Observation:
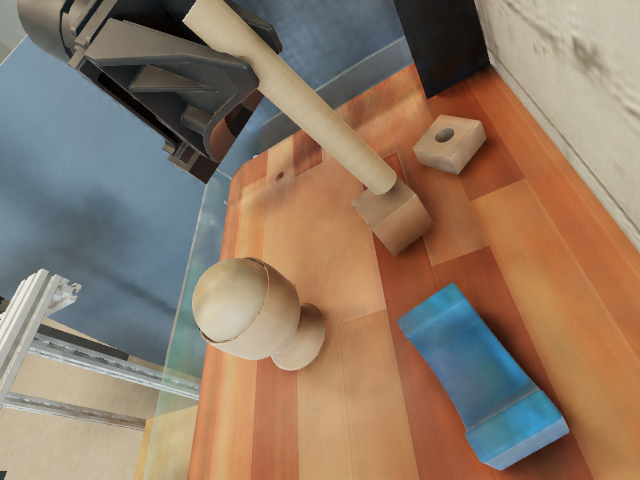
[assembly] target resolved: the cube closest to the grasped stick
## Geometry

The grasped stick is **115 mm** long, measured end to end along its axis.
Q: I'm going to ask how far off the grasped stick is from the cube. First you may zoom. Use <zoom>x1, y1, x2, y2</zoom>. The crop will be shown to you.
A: <zoom>350, 60, 510, 220</zoom>
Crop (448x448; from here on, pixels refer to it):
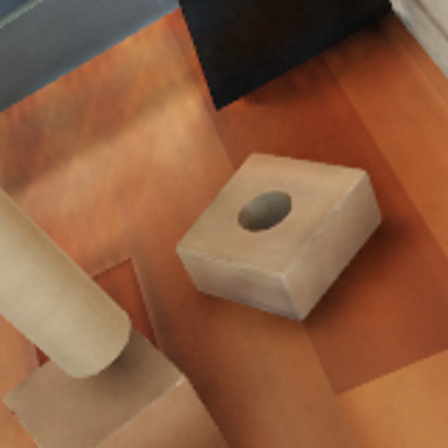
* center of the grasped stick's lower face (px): (96, 344)
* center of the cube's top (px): (88, 387)
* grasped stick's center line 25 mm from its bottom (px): (14, 263)
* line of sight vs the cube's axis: 46°
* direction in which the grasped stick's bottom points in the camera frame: [0.68, 0.48, 0.55]
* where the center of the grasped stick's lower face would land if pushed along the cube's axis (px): (113, 369)
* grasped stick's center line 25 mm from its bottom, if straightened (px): (36, 255)
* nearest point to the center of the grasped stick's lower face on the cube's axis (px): (70, 363)

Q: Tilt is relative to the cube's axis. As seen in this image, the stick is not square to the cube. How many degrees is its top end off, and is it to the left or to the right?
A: 9 degrees, to the left

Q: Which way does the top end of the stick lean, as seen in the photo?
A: Left

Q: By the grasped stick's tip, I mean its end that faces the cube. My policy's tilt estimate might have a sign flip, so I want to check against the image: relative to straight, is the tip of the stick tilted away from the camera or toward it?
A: The tip is tilted toward the camera.
